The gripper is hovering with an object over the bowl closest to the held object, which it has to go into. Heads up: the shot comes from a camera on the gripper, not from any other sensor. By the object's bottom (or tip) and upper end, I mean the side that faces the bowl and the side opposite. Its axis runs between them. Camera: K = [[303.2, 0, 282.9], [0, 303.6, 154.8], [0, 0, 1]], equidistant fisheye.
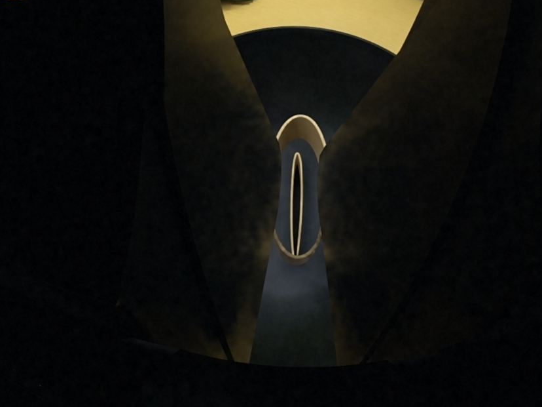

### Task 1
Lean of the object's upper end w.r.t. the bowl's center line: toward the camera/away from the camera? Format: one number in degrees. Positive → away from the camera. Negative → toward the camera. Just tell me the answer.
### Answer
6

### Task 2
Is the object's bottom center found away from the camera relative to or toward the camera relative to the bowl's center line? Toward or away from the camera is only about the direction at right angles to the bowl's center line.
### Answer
toward

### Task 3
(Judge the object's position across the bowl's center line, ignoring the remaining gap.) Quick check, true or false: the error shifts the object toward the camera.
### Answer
True
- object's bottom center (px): (297, 196)
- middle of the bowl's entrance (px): (299, 181)
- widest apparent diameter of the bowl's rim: 376 px
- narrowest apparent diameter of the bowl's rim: 363 px
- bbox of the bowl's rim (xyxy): [108, 28, 483, 393]
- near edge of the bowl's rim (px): (270, 393)
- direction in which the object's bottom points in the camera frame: [0.00, 0.47, 0.88]
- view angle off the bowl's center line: 17 deg
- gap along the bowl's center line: 3 mm
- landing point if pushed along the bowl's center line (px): (297, 198)
